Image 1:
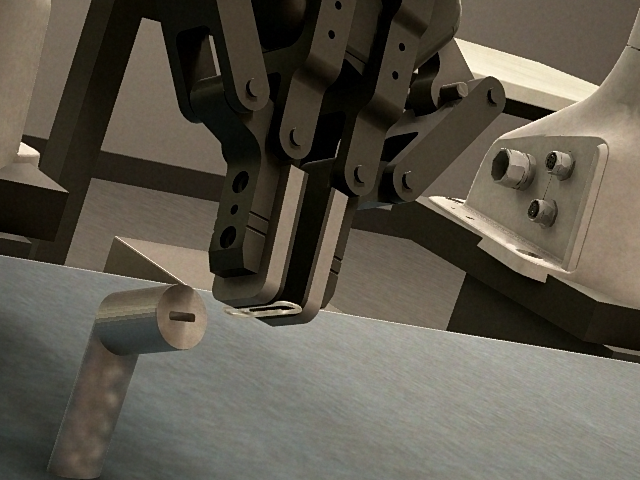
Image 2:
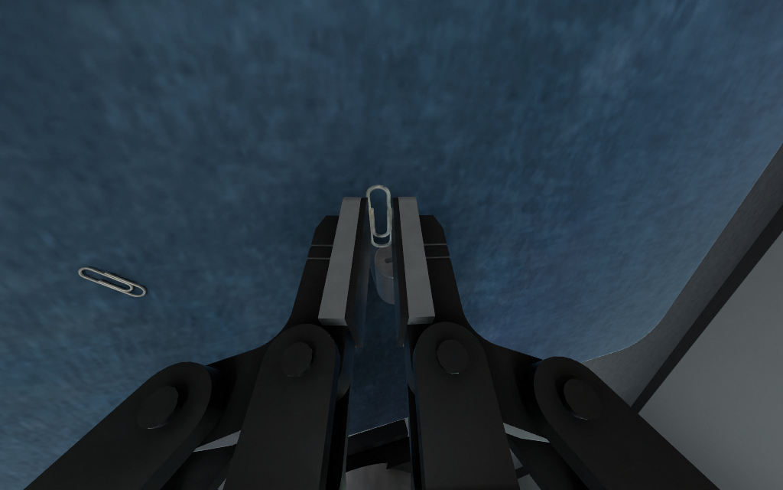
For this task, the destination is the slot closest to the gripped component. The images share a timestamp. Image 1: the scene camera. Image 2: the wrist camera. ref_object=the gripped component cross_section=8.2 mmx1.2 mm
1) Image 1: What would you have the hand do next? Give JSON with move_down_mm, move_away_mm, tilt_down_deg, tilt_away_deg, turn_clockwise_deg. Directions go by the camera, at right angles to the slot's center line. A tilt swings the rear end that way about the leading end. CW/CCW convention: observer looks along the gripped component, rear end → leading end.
{"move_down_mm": -0.2, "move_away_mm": -6.0, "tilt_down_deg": 0, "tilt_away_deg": 1, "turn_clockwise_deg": -15}
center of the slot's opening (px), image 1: (182, 316)
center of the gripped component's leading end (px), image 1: (226, 312)
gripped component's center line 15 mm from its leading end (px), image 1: (262, 309)
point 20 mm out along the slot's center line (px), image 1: (229, 311)
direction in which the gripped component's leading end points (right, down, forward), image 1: [-0.69, 0.09, 0.72]
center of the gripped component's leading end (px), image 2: (381, 247)
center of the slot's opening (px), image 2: (395, 258)
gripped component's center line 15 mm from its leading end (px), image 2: (380, 219)
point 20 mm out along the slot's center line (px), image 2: (396, 227)
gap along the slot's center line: 12 mm
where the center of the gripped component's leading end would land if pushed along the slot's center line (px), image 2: (382, 263)
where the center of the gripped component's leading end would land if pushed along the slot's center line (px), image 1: (198, 315)
